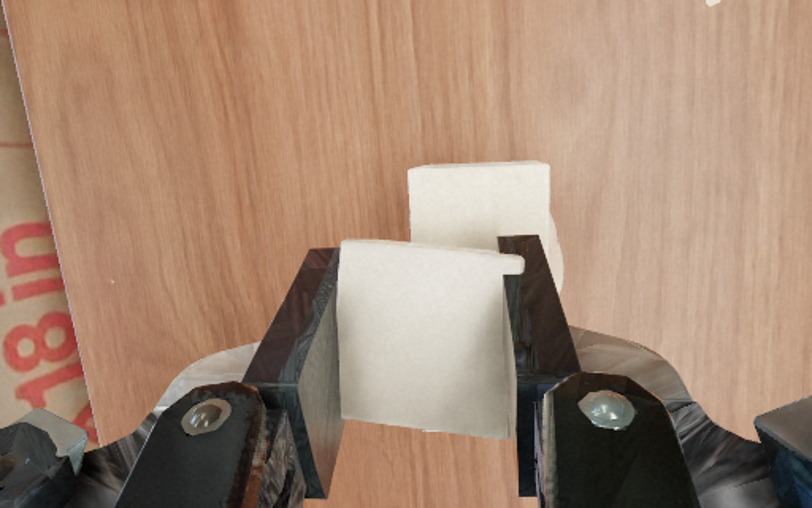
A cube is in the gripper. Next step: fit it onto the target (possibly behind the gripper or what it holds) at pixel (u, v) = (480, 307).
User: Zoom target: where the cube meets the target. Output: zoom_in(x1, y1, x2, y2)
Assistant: zoom_in(160, 8, 660, 508)
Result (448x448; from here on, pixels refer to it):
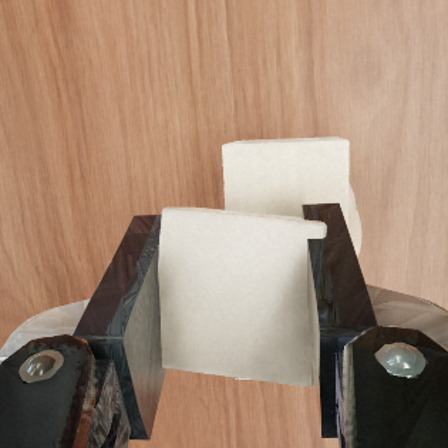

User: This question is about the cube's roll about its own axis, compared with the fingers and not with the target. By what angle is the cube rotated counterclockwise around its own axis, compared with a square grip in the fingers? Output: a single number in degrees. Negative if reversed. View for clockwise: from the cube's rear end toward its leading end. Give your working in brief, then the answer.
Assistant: Across its leading end, its midline runs from (188, 265) to (310, 279)
Square in the fingers, that would run from (188, 274) to (310, 270)
So it's rolled about 8° clockwise
Answer: -8

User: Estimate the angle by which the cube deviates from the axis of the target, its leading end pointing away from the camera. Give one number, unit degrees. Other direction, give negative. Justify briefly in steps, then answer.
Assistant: Leading end at (248, 272)
20 mm back along its center line: (242, 286)
If it were straight, that would be at (239, 304)
The difference has a component of 17.8 px towards the camera
At about 4.91 px/mm, that's 17.8 / 4.91 = 3.6 mm
Its rear end leans asin(3.6 / 20) = 10° that way, so its leading end points away from the camera
Answer: 10

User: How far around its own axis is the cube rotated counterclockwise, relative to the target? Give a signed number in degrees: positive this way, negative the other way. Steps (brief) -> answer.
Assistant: Across its leading end, its midline runs from (188, 265) to (310, 279)
Matched to the target, that would run from (188, 272) to (310, 272)
So it's rolled about 7° clockwise
Answer: -7

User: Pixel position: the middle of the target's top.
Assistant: (286, 268)

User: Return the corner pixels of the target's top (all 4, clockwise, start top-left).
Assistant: (221, 144), (350, 138), (348, 384), (231, 380)

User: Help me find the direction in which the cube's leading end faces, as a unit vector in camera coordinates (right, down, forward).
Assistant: [0.12, -0.02, 0.99]

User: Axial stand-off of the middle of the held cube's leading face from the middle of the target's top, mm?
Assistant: 4.6 mm

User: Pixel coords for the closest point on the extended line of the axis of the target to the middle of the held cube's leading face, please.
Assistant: (286, 274)

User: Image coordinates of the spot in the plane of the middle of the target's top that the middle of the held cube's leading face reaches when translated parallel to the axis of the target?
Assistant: (249, 266)
